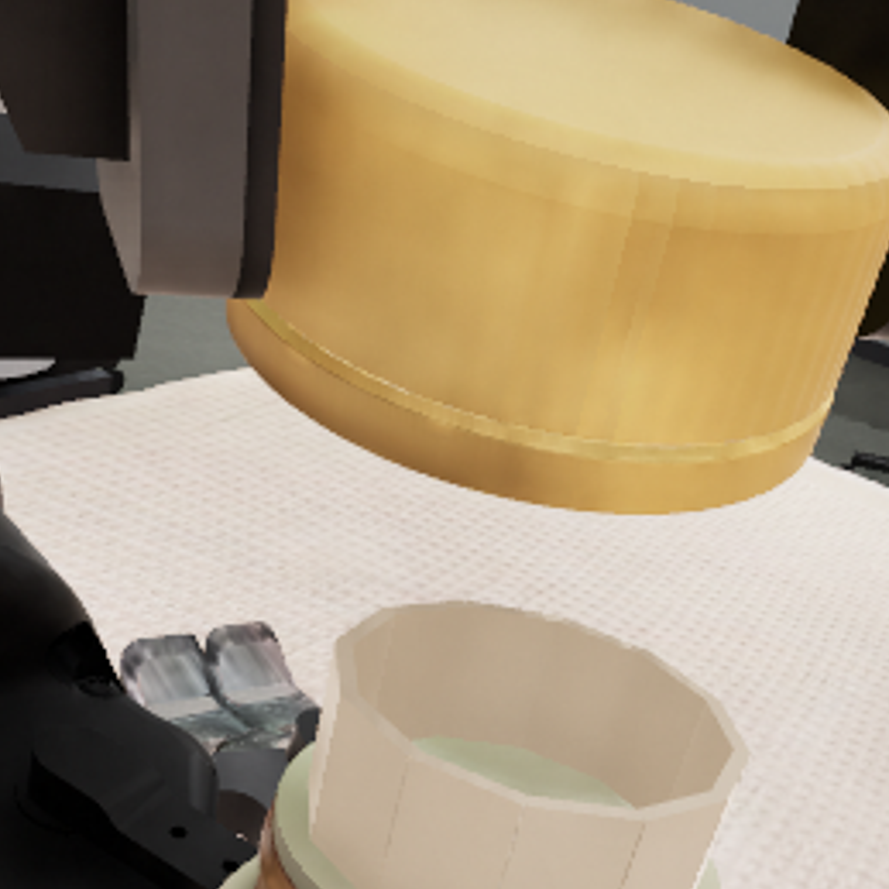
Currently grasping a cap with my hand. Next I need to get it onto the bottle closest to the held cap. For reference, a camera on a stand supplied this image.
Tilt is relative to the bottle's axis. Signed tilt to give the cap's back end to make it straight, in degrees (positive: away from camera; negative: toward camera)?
+11°
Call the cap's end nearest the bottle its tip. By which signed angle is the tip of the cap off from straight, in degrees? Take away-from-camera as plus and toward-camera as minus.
+11°
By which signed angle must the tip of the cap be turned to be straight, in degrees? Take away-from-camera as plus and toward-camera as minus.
-11°
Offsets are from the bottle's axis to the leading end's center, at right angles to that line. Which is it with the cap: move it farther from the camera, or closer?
Move it farther from the camera, 2.2 mm.
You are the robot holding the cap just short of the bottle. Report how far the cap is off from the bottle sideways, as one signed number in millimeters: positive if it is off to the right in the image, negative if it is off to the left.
-7.9 mm
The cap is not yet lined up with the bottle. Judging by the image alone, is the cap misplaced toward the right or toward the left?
Toward the left
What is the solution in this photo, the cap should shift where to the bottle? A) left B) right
B
